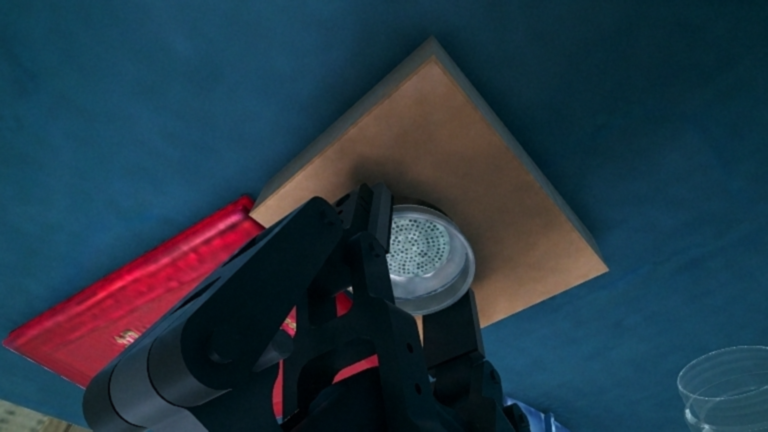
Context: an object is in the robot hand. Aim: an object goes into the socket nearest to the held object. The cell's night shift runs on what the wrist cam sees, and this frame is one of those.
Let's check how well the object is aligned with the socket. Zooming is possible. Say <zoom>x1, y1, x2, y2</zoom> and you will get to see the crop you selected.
<zoom>280, 130, 520, 370</zoom>
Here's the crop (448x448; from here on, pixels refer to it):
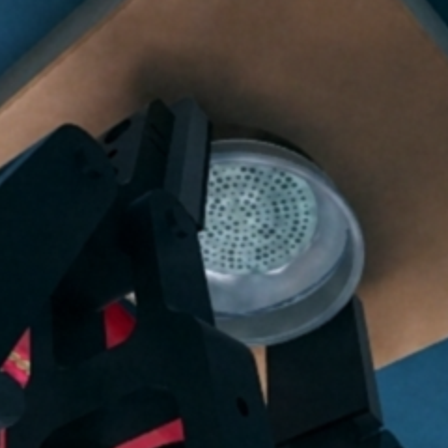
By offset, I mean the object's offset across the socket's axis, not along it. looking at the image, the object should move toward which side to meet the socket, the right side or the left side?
the left side
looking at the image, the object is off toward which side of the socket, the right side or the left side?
the right side
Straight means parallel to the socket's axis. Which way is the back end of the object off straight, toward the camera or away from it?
Toward the camera, by 4°.
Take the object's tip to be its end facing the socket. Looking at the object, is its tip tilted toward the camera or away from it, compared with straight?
away
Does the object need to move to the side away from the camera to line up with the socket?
Yes
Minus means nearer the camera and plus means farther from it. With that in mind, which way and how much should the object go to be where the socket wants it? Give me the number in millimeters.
+3 mm
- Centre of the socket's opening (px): [220, 217]
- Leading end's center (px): [238, 215]
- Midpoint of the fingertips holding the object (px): [241, 233]
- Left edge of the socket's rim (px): [106, 210]
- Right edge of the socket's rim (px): [336, 224]
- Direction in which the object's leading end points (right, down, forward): [0.07, -0.55, 0.83]
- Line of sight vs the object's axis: 37°
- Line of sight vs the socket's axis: 42°
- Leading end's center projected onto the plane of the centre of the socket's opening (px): [239, 209]
